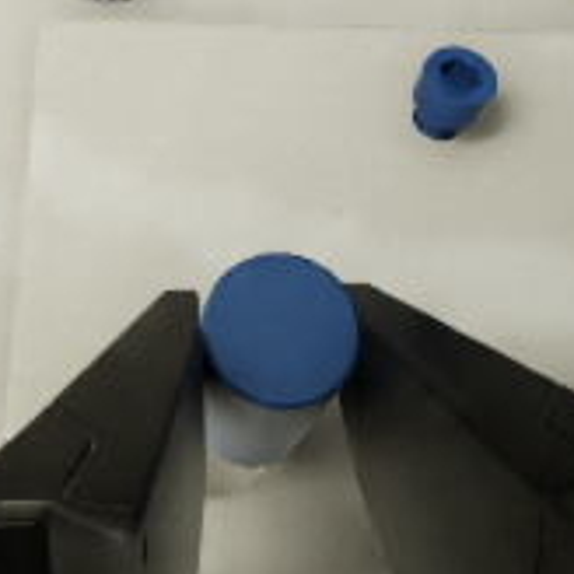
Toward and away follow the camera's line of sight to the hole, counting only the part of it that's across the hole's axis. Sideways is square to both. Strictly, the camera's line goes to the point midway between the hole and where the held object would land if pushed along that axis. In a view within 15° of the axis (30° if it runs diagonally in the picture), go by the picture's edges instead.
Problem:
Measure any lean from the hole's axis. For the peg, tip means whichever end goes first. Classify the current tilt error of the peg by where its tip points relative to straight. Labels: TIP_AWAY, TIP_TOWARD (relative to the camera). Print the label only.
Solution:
TIP_AWAY

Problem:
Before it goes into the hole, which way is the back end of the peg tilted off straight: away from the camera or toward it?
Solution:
The back end is tilted 8° toward the camera.

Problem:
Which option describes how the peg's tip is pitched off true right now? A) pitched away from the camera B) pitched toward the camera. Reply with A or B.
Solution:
A

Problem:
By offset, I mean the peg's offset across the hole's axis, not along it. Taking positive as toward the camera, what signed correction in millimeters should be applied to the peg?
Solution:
+4.8 mm

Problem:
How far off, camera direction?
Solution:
4.8 mm too far from the camera.

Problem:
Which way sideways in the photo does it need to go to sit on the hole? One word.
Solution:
left
